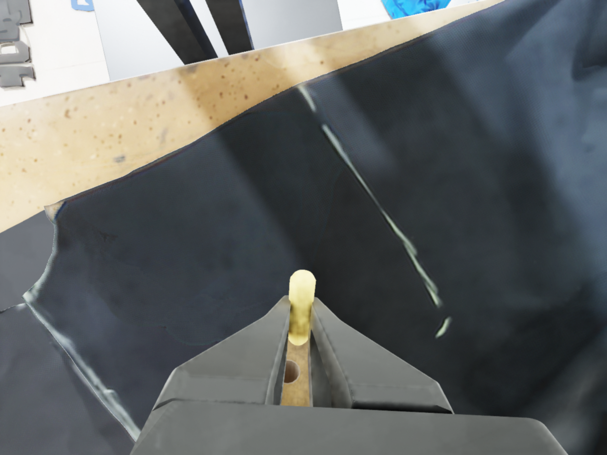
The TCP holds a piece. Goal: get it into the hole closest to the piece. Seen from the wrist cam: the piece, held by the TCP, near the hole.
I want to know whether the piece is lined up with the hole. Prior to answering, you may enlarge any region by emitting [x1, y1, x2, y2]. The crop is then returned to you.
[220, 260, 350, 390]
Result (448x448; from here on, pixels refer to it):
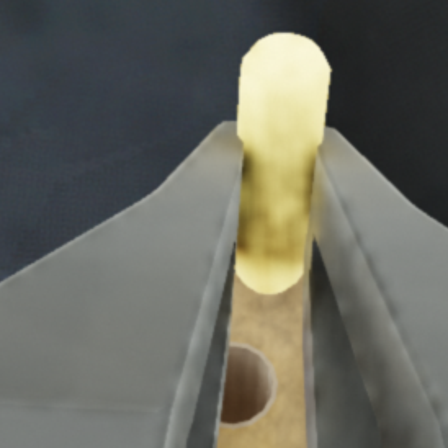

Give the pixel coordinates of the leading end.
[267, 274]

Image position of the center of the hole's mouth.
[231, 383]

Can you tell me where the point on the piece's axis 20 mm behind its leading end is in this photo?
[277, 169]

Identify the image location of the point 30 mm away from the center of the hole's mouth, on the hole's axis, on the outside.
[237, 236]

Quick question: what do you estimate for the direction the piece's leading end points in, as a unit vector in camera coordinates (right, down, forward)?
[-0.07, 0.85, 0.52]

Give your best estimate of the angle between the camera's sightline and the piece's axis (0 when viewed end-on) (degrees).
37°

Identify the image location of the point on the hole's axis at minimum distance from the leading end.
[234, 316]

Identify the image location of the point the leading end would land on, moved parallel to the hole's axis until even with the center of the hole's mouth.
[263, 341]

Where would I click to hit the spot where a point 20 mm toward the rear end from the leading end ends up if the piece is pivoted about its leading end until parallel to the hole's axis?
[275, 169]

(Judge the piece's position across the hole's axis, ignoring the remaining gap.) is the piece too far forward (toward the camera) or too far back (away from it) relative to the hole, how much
too far back, 6.5 mm

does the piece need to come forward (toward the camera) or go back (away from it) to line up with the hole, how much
forward, 6.5 mm

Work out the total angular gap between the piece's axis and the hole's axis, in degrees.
1°
